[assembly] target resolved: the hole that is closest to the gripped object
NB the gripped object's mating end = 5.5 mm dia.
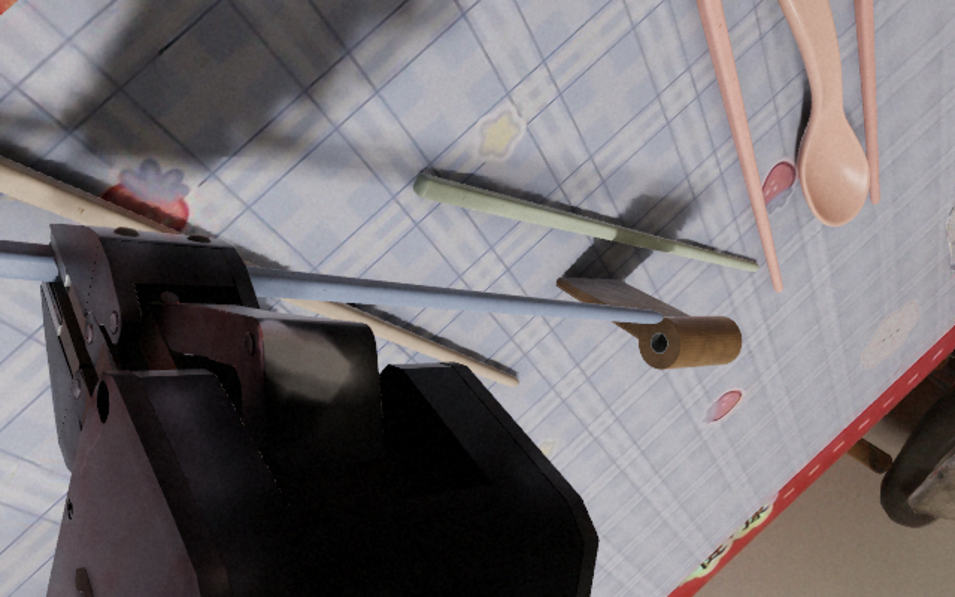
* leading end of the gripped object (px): (662, 317)
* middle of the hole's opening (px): (659, 343)
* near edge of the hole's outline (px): (667, 343)
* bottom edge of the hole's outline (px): (659, 353)
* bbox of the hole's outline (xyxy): [651, 333, 667, 352]
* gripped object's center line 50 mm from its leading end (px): (562, 308)
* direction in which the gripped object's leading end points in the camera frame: [0.81, 0.07, 0.59]
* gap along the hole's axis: 0.9 mm
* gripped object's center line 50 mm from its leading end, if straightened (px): (568, 319)
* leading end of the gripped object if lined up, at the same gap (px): (657, 343)
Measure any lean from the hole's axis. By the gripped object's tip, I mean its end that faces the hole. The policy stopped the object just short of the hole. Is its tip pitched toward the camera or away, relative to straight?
Its tip is pitched toward the camera.
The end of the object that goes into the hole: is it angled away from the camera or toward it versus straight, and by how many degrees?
Toward the camera, 4°
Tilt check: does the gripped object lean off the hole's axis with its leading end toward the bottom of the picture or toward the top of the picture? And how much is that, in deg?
down, 4 degrees
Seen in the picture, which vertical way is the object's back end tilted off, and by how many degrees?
Up, 4°
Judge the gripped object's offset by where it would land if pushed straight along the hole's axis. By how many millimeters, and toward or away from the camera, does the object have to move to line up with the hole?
2.7 mm away from the camera.
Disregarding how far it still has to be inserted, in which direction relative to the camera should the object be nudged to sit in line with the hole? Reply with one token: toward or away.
away
